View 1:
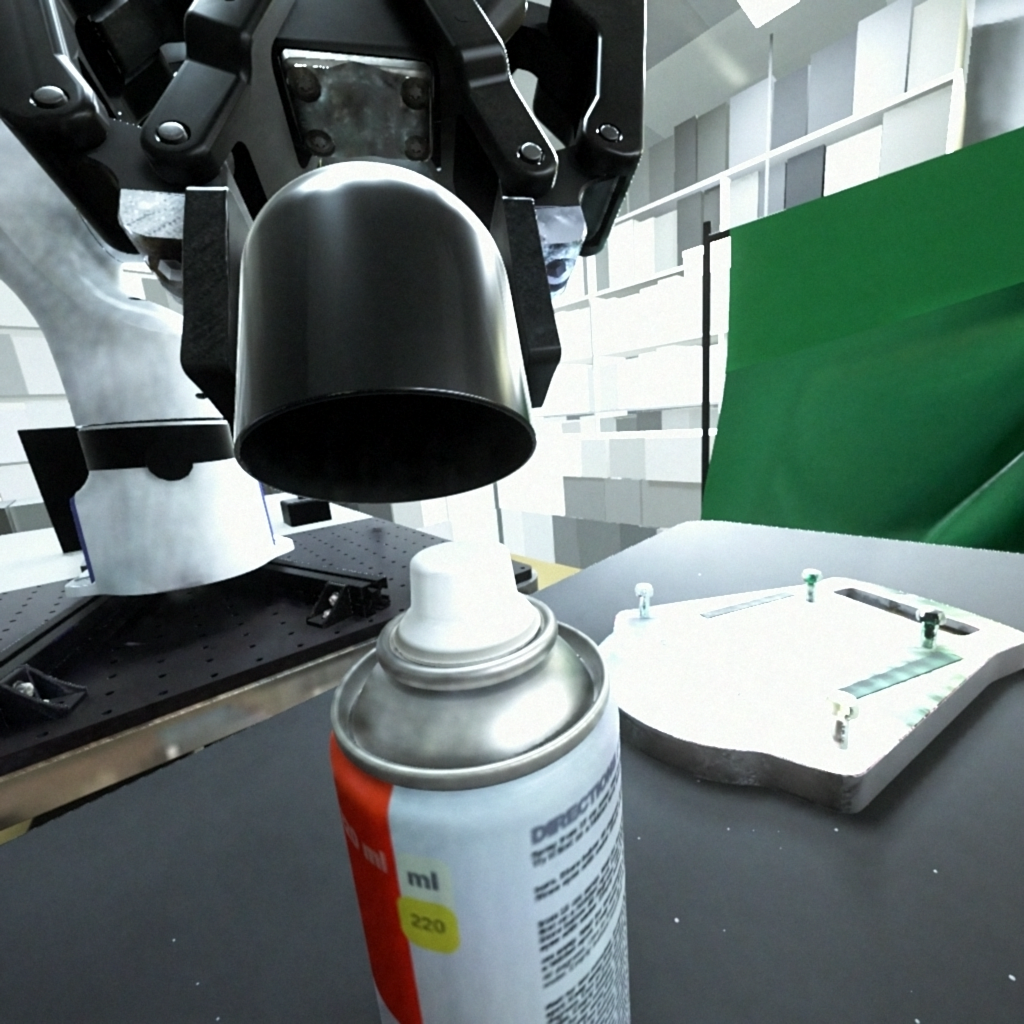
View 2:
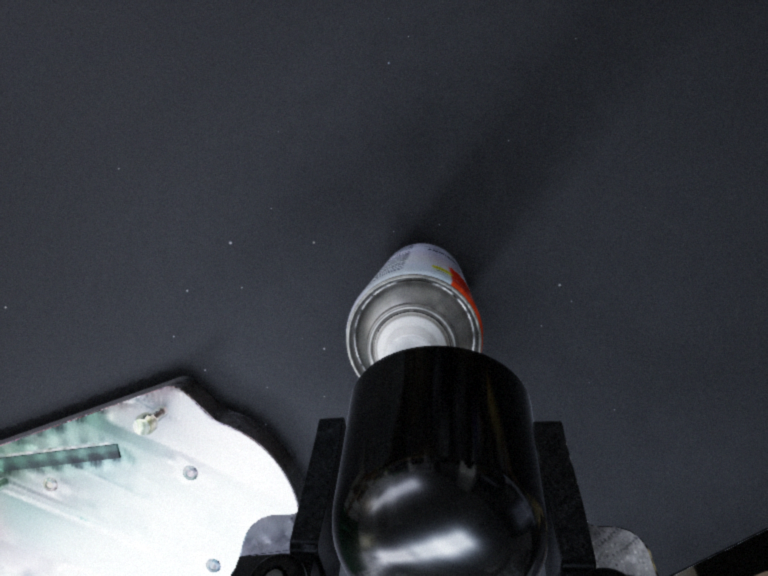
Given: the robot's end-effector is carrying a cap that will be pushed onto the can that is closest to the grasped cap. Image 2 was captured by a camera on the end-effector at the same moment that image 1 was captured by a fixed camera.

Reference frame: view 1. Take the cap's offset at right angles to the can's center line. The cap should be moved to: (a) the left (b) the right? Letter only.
b
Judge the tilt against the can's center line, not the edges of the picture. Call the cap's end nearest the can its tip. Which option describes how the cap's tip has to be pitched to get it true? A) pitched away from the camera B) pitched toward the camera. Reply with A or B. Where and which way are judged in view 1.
A
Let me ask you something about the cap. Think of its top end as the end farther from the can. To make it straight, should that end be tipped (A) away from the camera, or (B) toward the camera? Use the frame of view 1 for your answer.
B
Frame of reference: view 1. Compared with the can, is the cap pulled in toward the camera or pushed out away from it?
Pushed out
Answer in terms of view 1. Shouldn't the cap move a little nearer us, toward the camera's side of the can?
Yes
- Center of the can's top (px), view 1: [459, 552]
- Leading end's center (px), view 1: [398, 463]
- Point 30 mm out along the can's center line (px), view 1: [439, 375]
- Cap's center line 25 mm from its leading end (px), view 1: [389, 348]
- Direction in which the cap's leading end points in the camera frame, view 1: [0.13, 0.96, -0.24]
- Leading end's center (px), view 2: [439, 411]
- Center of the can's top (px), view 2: [410, 360]
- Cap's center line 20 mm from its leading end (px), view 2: [438, 470]
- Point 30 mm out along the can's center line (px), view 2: [405, 394]
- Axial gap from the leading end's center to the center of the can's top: 16 mm
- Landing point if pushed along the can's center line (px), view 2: [438, 392]
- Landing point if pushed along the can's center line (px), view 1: [409, 543]
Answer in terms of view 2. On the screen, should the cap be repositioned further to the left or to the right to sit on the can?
It should be repositioned further to the left.
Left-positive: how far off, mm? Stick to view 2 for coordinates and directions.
-10 mm
